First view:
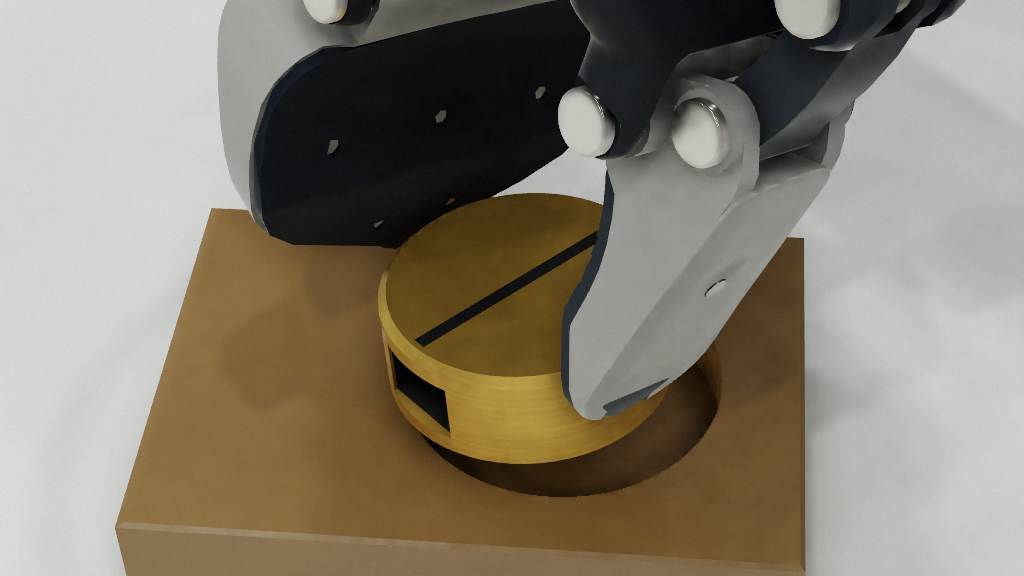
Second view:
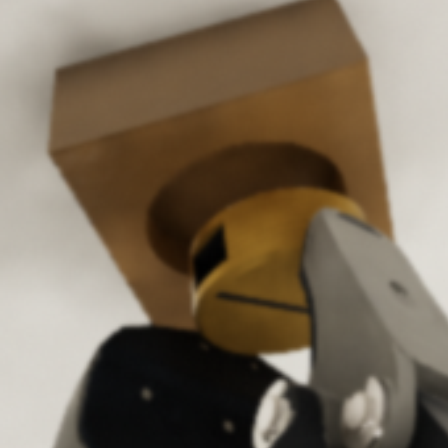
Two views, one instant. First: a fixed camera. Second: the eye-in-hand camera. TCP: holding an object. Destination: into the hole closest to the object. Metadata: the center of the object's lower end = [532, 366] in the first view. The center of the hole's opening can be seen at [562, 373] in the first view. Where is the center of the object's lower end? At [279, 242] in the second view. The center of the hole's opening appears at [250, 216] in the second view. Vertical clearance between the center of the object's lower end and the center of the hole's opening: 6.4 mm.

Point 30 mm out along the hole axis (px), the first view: [561, 219]
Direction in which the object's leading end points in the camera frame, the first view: [0.07, 0.75, 0.66]
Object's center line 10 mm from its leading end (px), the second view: [287, 282]
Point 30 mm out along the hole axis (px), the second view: [276, 336]
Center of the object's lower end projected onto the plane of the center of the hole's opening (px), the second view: [274, 220]
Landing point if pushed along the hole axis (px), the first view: [532, 397]
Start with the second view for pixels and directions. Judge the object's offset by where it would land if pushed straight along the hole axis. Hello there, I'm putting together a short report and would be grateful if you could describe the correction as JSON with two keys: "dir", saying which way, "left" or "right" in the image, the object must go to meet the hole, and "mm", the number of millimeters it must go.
{"dir": "left", "mm": 5.1}
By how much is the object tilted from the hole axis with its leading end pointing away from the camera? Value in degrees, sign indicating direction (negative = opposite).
-3.4
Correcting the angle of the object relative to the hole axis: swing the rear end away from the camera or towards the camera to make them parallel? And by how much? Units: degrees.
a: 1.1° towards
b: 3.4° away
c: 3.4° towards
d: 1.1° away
c
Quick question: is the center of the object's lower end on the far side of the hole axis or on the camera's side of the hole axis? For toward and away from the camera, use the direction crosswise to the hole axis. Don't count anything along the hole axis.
Far side
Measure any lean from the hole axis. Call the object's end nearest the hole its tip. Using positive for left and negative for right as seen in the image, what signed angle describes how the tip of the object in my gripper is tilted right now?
-2.6°
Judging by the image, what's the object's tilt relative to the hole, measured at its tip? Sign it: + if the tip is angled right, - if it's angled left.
2.6°
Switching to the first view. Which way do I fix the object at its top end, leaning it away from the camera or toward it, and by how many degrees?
Toward the camera, 3.1°
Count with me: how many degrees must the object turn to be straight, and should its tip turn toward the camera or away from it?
3.1 degrees, away from the camera.
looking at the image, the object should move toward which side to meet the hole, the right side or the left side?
the right side
